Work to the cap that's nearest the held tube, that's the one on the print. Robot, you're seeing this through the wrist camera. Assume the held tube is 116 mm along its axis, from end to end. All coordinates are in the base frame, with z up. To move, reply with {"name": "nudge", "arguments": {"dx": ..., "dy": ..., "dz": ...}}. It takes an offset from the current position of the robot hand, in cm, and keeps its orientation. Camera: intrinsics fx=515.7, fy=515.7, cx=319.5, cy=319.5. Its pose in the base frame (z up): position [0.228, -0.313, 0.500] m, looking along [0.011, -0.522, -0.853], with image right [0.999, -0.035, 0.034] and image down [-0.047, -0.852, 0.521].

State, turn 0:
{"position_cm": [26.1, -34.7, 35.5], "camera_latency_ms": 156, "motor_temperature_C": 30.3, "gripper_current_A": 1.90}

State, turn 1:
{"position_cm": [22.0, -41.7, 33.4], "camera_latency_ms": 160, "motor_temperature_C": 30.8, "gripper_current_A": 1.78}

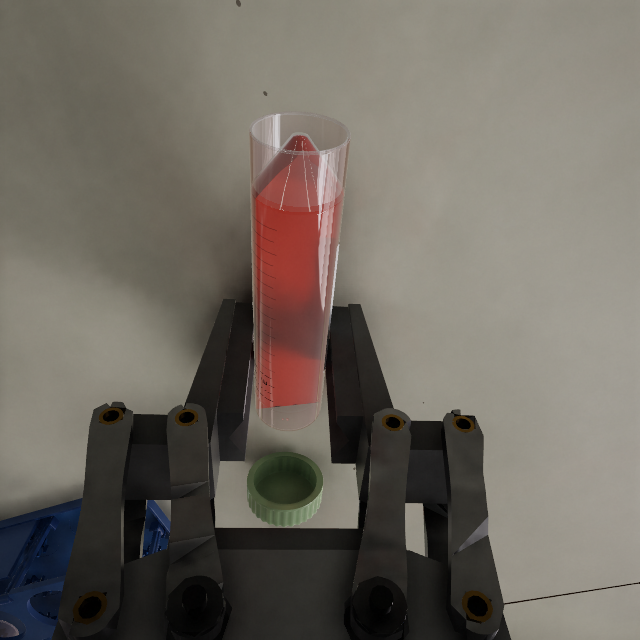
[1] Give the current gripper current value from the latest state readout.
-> 1.78 A
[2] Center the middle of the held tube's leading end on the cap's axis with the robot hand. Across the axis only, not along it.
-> {"name": "nudge", "arguments": {"dx": 0.0, "dy": 0.0, "dz": 0.4}}
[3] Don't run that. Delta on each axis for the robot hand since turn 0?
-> [-4.1, -7.0, -2.1]
